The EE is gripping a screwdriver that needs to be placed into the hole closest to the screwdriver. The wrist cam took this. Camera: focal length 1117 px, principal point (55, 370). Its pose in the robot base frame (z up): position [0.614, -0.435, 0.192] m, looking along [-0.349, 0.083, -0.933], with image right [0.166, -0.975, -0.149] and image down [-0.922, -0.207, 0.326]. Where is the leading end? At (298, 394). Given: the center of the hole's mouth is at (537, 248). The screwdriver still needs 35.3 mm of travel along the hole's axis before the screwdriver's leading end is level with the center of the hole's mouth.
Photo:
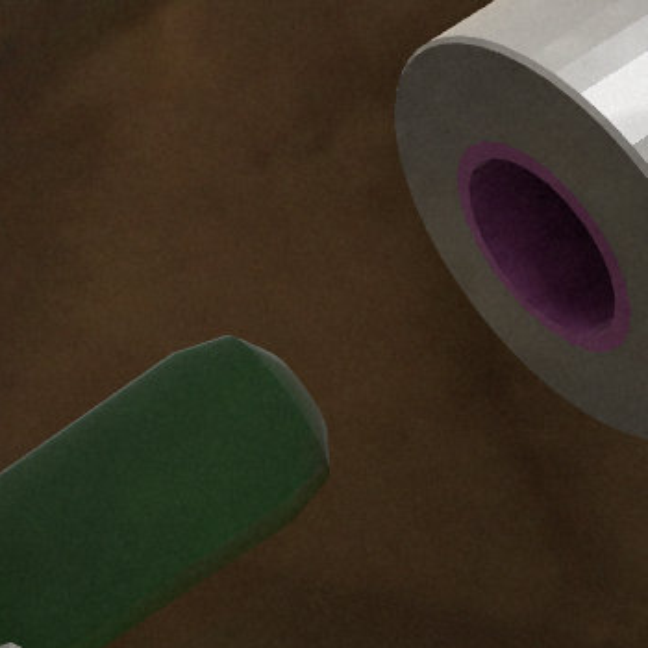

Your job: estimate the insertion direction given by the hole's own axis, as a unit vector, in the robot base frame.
[0.62, -0.71, -0.33]

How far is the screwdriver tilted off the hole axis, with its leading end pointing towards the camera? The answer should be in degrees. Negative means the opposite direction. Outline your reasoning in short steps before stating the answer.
If it were straight, the screwdriver would be seen about 78° from end-on
It's seen about 79° from end-on
Its tail end leans 79 - 78 = 1° further from the camera, so its leading end points nearer to the camera
Final answer: 1

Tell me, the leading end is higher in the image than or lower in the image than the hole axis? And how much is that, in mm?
0.6 mm higher

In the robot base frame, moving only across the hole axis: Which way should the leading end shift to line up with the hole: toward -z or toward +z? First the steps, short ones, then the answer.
Move toward the bottom of the picture ≈ 0.6 mm, along [-0.63, -0.70, 0.32]
Move further from the camera ≈ 1.6 mm, along [-0.46, 0.01, -0.89]
z: 0.6 × 0.32 + 1.6 × -0.89 = -1.2 mm
Final answer: -z

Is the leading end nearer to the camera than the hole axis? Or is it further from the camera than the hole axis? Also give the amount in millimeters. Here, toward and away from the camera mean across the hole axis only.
1.6 mm nearer

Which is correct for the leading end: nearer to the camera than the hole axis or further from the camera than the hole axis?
Nearer

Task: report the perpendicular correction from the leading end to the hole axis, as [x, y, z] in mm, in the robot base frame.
[-1.1, -0.4, -1.2]

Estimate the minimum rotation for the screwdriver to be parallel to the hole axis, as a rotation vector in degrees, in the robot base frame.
[0, 0, -1]

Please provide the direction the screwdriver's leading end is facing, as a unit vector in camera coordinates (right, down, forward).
[0.84, -0.54, 0.03]

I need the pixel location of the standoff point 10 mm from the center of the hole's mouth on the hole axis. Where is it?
(470, 291)

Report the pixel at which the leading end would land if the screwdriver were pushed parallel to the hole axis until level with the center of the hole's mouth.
(539, 240)

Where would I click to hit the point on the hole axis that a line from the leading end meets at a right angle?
(299, 400)

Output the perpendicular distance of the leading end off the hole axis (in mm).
1.7

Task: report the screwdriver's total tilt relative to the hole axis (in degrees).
1
